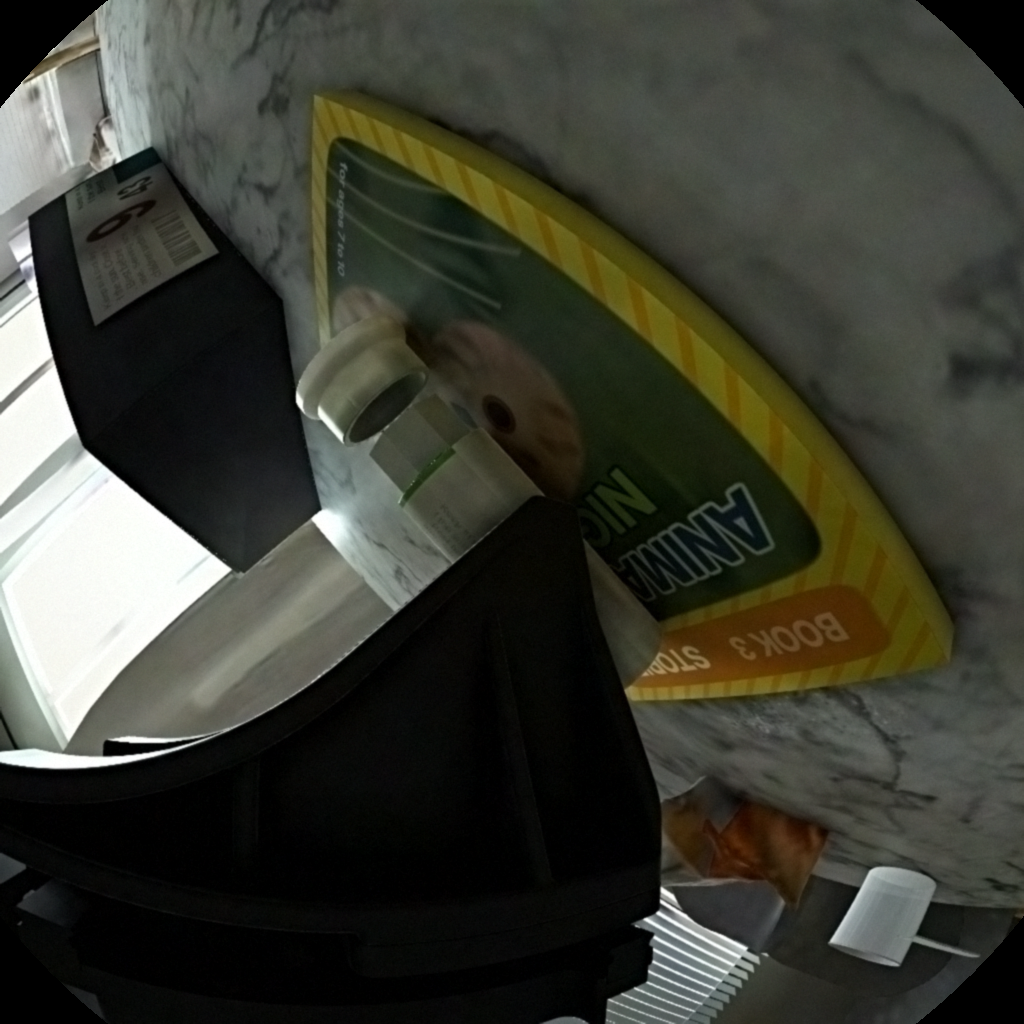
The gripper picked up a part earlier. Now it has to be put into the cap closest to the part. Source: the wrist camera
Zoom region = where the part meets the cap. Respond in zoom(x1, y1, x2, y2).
zoom(250, 350, 490, 590)
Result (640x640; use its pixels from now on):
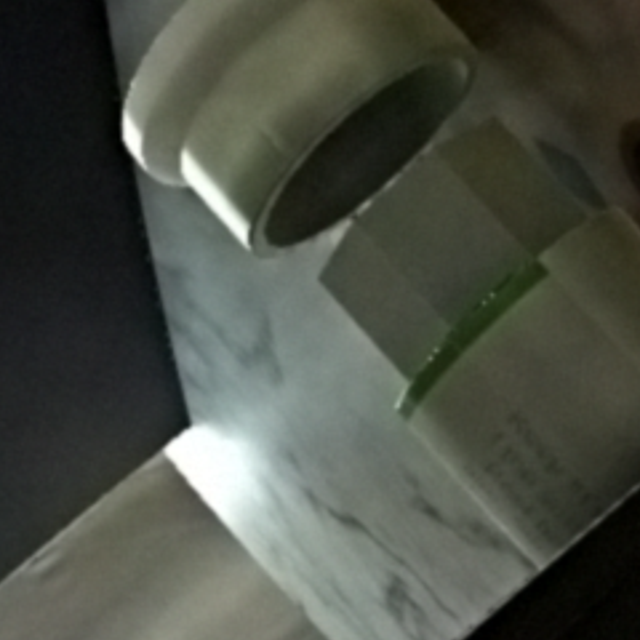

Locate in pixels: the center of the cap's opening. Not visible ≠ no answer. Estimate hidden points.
(367, 154)

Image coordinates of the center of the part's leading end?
(413, 204)

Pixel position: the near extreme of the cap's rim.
(338, 123)

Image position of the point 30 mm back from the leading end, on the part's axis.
(623, 436)

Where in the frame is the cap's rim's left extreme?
(270, 246)

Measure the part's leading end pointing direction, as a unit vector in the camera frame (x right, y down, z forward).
[-0.67, -0.74, -0.05]

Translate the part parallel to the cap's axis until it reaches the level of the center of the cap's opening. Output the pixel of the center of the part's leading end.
(370, 158)

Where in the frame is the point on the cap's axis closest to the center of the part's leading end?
(410, 201)

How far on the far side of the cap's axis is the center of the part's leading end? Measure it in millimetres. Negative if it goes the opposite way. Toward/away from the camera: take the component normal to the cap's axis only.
2

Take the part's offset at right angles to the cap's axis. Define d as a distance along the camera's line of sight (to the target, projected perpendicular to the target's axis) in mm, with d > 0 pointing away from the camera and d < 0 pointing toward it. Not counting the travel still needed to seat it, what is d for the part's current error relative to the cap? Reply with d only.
2
